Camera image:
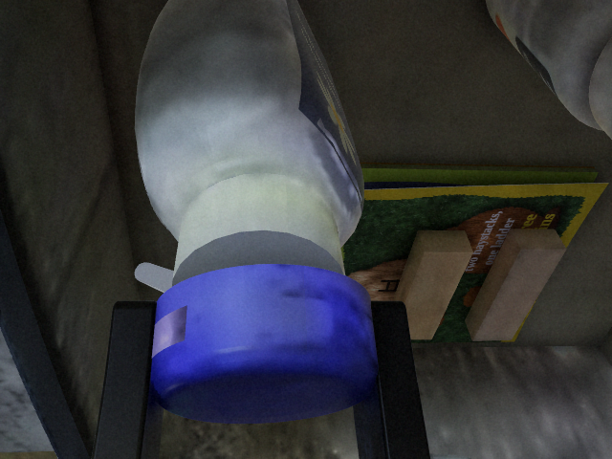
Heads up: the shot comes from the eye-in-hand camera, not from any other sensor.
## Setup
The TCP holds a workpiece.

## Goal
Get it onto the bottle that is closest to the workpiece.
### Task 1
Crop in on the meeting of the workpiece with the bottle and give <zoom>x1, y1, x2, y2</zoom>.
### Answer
<zoom>60, 60, 410, 410</zoom>
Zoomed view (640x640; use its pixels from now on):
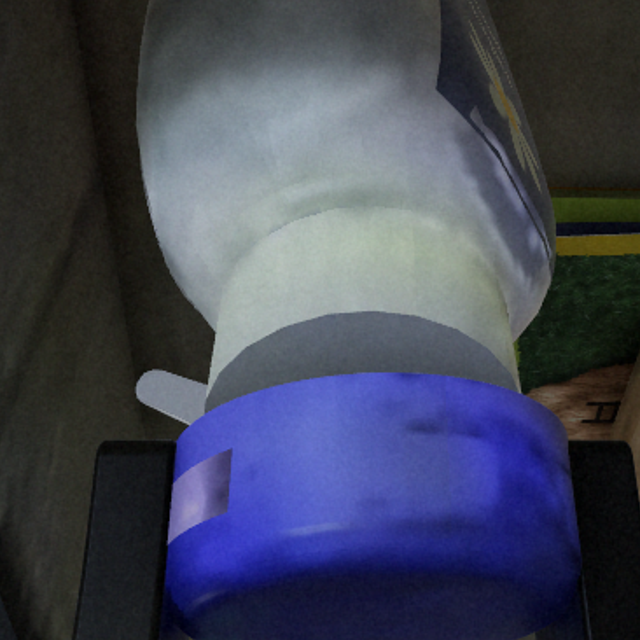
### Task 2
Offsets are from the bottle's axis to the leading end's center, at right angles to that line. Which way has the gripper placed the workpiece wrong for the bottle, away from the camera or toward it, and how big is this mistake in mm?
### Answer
Toward the camera, 6.6 mm.
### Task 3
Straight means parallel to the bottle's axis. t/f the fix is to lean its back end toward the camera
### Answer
true
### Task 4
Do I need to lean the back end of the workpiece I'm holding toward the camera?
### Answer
Yes.
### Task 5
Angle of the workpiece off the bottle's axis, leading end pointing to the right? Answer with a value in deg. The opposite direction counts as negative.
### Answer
0
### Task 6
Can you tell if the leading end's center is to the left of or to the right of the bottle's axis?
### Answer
right
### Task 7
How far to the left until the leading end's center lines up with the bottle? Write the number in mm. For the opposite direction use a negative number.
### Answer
+0.7
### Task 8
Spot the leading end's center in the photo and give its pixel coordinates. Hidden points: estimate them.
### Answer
(372, 454)
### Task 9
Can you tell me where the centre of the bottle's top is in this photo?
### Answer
(365, 428)
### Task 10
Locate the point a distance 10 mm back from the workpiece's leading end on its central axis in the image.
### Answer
(375, 549)
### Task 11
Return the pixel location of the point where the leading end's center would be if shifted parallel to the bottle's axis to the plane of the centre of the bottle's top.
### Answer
(371, 388)
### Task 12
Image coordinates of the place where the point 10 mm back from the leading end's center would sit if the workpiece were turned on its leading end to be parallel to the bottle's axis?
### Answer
(374, 534)
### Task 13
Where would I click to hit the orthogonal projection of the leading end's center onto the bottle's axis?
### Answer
(367, 495)
